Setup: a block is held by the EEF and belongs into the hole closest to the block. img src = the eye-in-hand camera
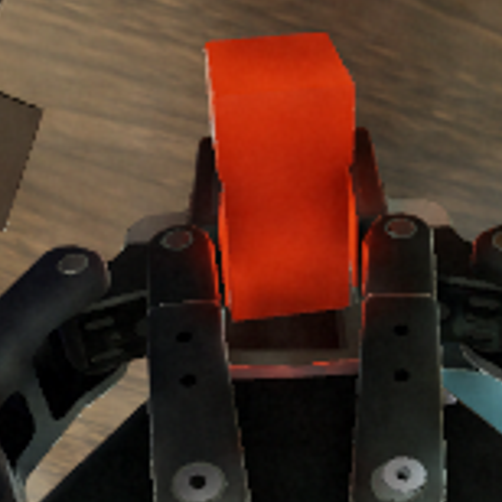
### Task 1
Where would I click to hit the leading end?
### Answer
(282, 277)
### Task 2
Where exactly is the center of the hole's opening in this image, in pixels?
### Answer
(282, 306)
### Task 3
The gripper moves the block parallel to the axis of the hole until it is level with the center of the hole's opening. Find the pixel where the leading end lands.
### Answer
(282, 283)
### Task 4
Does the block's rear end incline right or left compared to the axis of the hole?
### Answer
Left
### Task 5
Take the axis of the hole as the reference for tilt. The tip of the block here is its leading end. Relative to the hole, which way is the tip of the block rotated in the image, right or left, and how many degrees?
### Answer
Right, 3 degrees
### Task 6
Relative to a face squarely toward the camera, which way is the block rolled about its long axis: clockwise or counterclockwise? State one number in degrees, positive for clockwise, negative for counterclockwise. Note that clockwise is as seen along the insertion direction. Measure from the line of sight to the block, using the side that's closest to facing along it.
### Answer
-7
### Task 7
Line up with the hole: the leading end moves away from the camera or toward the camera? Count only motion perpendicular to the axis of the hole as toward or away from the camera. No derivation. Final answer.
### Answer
Toward
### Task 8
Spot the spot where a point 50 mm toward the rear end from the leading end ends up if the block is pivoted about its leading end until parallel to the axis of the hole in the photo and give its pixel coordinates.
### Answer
(288, 100)
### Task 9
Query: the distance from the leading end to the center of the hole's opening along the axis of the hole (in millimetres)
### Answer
2 mm
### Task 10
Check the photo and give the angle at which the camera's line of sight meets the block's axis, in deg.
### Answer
50°
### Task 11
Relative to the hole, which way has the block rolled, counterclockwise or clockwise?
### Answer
Counterclockwise
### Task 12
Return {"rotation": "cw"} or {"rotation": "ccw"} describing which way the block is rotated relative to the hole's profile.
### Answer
{"rotation": "ccw"}
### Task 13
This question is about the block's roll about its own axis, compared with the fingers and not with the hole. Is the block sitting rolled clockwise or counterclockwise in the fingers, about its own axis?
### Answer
Counterclockwise
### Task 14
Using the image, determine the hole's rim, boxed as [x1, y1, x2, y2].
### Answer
[220, 267, 348, 350]
